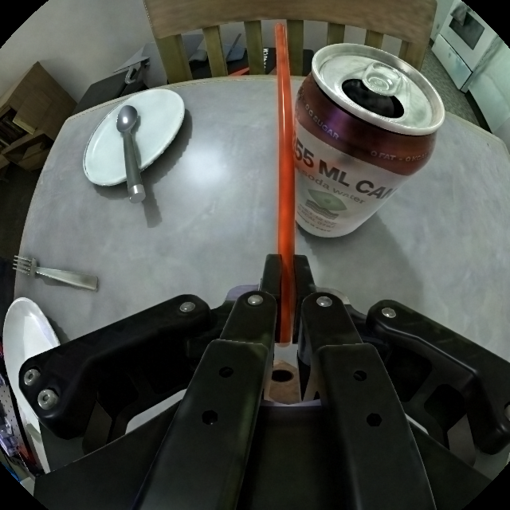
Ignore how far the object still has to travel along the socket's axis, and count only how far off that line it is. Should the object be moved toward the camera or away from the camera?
toward the camera

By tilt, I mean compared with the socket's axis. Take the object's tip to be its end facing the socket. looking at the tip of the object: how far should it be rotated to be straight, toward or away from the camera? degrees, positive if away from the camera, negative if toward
+4°

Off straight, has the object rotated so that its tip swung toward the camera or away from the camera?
Toward the camera
